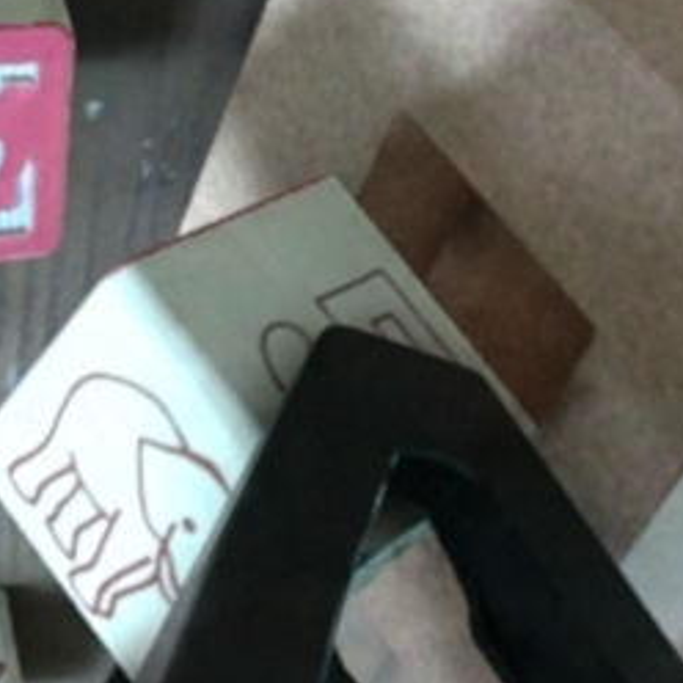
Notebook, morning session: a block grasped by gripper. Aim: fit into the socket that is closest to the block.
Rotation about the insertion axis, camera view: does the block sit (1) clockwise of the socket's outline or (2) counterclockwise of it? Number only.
1
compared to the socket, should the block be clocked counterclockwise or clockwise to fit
counterclockwise
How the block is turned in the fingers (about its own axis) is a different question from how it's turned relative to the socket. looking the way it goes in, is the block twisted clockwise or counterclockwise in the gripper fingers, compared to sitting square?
clockwise
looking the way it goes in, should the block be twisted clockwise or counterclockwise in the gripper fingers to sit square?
counterclockwise
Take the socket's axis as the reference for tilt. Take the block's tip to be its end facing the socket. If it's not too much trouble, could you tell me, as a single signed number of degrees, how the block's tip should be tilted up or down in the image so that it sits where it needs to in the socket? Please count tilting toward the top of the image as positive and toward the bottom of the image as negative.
-9°
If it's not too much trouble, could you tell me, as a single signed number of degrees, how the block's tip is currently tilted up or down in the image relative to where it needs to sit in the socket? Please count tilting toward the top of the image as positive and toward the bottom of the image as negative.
+9°
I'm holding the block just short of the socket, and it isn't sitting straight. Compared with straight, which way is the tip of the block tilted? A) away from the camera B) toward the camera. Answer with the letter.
A
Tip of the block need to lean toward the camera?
Yes
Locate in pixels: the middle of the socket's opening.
(434,324)
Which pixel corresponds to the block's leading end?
(352,382)
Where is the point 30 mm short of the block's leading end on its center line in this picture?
(136,511)
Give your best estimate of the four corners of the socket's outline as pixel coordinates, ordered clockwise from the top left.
(400,102), (599,329), (468,541), (299,319)
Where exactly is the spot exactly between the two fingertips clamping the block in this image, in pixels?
(316,475)
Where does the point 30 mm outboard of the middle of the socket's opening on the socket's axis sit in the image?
(181,400)
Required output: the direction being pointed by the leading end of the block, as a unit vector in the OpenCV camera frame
[0.58, -0.26, 0.77]
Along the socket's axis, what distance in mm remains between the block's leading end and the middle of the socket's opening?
11 mm
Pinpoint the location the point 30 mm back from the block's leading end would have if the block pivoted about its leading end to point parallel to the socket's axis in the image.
(76,469)
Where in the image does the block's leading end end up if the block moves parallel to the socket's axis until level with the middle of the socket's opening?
(441,354)
